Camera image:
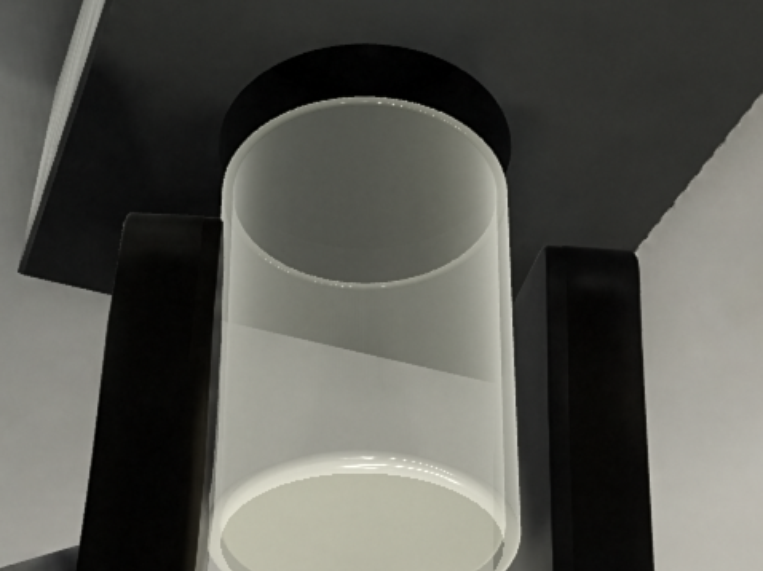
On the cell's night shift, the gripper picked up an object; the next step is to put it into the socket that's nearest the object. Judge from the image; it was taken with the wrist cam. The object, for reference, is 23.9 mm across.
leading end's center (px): (364, 198)
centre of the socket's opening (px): (364, 153)
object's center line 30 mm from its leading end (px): (363, 509)
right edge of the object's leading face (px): (506, 198)
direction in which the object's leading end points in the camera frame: [0.01, -0.73, 0.68]
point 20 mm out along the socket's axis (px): (364, 343)
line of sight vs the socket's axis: 46 degrees
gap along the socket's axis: 2.9 mm
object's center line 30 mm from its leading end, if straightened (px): (364, 510)
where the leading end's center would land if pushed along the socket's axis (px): (364, 172)

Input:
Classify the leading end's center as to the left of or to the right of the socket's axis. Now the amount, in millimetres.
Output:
0.0 mm

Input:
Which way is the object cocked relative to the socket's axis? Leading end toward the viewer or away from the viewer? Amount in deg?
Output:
0 degrees

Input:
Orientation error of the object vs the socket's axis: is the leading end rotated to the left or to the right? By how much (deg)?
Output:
0 degrees

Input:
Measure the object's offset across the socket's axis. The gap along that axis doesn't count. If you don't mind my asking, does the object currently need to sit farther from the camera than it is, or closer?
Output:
closer
